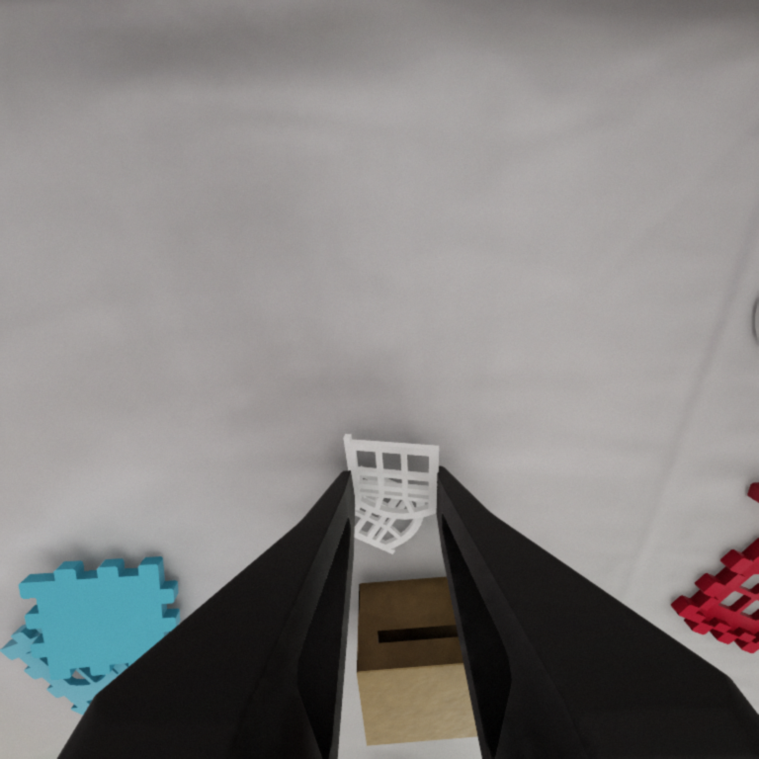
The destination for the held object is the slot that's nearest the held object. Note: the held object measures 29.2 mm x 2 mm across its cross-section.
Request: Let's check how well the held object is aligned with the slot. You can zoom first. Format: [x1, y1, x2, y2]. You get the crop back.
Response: [220, 360, 590, 730]
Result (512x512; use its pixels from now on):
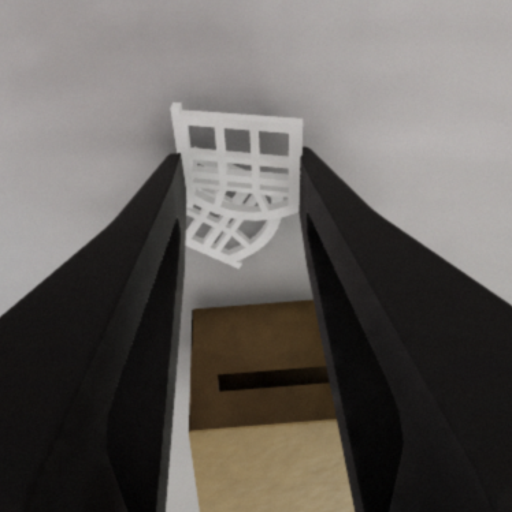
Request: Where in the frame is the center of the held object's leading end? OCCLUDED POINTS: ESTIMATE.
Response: (242, 216)
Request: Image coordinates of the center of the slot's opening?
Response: (278, 378)
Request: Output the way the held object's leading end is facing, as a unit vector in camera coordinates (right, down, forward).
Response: [0.07, 0.88, 0.47]
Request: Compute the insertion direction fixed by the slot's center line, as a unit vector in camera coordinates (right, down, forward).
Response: [0.07, 0.94, 0.34]
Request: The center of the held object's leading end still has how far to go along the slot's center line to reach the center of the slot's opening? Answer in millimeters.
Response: 40.3 mm
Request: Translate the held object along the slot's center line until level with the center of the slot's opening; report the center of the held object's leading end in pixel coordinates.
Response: (248, 328)
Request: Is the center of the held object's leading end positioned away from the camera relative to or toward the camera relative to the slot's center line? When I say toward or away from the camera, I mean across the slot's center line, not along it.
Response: Away
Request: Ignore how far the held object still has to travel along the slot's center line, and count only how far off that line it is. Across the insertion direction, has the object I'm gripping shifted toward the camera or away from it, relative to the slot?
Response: It has shifted away from the camera.
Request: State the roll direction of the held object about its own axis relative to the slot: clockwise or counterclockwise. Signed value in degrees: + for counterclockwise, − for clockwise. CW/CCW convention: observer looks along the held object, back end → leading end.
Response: -13
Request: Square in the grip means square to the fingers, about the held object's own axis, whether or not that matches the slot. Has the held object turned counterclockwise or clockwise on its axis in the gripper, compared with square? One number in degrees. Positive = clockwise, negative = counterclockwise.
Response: 11
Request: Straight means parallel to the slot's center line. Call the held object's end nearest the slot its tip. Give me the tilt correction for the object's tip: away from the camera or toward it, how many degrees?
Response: Toward the camera, 8°
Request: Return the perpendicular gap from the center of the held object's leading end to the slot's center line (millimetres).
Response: 15.2
